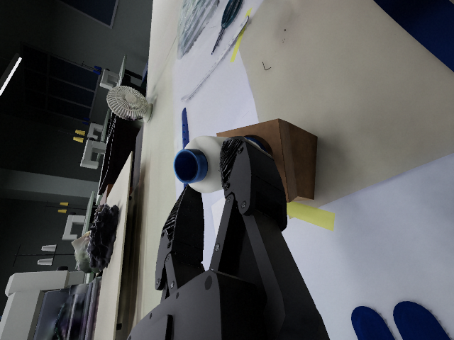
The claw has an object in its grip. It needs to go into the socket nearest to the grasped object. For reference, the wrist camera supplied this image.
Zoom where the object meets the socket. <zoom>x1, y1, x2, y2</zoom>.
<zoom>150, 80, 300, 230</zoom>
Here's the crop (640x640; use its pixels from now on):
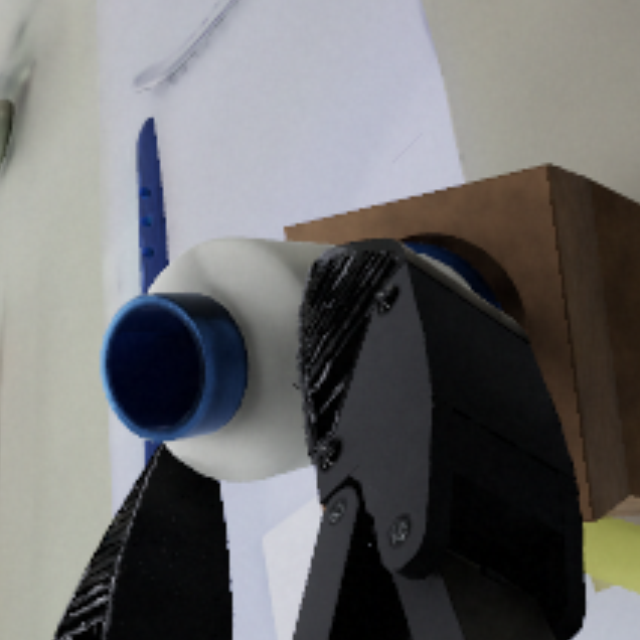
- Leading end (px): (414, 342)
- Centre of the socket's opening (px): (427, 339)
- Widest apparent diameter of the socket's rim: 210 px
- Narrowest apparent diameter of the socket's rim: 190 px
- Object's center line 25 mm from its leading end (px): (373, 347)
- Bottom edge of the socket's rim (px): (437, 443)
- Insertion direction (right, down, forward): [0.53, -0.08, 0.85]
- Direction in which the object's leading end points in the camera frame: [0.53, -0.09, 0.84]
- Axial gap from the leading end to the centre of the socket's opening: 2.7 mm
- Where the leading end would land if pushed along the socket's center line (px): (419, 342)
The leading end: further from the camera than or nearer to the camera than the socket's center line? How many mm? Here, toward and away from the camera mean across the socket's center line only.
2.8 mm further
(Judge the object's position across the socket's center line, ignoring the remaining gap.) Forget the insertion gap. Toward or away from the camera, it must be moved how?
Toward the camera
